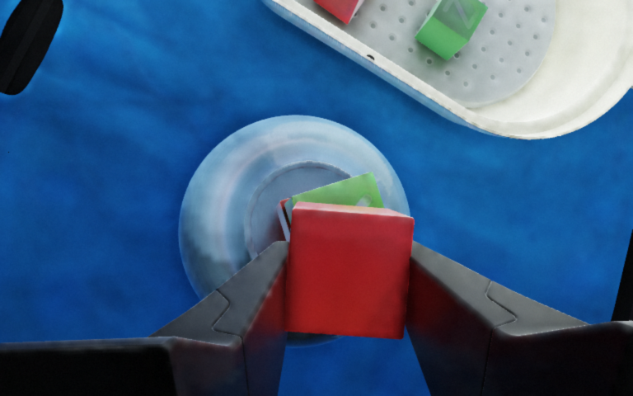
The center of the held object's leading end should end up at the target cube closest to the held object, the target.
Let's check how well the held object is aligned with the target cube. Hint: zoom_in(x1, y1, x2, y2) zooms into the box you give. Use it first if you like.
zoom_in(130, 56, 470, 396)
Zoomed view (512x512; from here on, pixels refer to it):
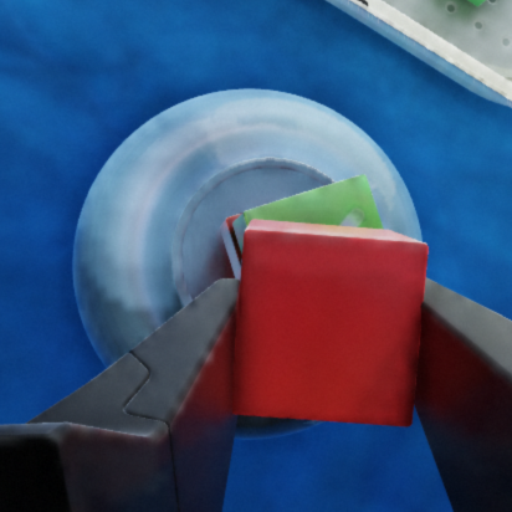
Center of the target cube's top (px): (327, 256)
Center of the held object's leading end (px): (315, 295)
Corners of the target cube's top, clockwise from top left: (242, 211), (366, 172), (409, 299), (285, 345)
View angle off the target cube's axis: 14°
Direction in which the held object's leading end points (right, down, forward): [-0.02, -0.05, 1.00]
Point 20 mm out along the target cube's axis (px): (353, 253)
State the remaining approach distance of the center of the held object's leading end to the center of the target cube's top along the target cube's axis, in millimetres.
Can't tell exactly from nearly end-on: roughly 0 to 12 mm. A look from the side would help.
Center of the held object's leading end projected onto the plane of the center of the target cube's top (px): (310, 294)
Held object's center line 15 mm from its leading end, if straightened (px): (333, 298)
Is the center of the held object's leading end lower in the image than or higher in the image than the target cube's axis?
Lower
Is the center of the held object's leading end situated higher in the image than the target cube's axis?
No
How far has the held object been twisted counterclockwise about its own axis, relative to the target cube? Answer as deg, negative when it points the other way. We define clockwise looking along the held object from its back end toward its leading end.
-22
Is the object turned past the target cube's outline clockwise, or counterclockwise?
clockwise
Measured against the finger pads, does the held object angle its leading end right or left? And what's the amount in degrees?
0°
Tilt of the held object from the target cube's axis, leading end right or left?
Right
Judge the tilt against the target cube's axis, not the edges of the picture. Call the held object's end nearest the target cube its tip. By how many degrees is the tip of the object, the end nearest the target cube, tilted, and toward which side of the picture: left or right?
8° to the right
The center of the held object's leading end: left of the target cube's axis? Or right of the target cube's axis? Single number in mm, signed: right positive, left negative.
-3.7
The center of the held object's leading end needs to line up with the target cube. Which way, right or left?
Right
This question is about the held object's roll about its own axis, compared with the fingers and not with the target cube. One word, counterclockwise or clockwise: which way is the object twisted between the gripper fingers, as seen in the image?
clockwise
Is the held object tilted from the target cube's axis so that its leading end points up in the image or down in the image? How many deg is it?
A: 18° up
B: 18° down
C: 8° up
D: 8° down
C
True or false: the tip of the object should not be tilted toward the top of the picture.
True
